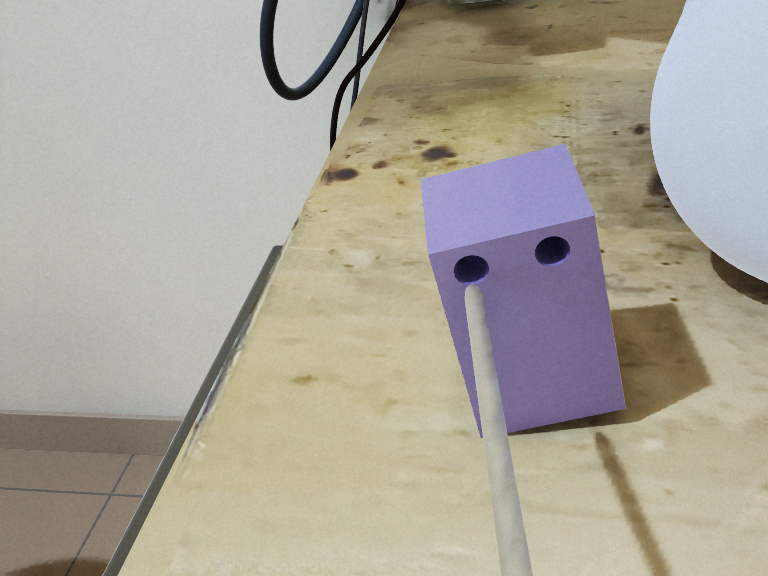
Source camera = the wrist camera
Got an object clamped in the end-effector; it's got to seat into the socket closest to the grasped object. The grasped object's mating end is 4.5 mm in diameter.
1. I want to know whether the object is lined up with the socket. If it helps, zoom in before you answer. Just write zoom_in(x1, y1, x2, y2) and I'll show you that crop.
zoom_in(370, 200, 550, 380)
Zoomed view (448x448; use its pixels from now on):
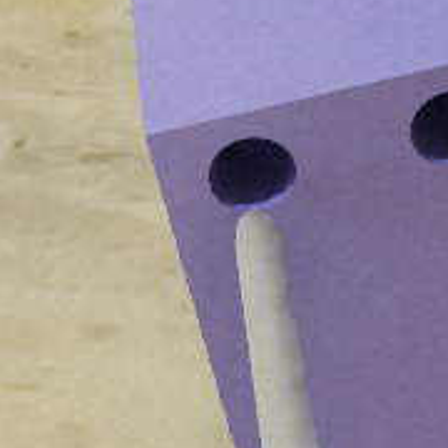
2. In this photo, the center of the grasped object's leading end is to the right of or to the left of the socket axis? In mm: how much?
left, 1 mm
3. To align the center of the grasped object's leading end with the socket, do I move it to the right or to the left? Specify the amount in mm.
right, 1 mm
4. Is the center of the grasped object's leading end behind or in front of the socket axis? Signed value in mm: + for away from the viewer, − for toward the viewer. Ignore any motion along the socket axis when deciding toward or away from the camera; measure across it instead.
-5
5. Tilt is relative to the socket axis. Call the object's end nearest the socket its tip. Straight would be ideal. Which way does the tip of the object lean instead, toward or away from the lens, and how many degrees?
Away from the lens, 12°
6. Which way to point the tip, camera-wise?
Toward the camera.
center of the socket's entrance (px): [252, 175]
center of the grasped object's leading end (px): [253, 214]
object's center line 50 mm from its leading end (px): [288, 437]
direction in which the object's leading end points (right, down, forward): [0.03, -0.37, 0.93]
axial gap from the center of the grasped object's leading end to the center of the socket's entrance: 15 mm
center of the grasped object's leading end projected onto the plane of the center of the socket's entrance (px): [241, 140]
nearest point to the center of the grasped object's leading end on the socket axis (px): [264, 249]
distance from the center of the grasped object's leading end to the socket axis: 5 mm
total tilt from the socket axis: 12°
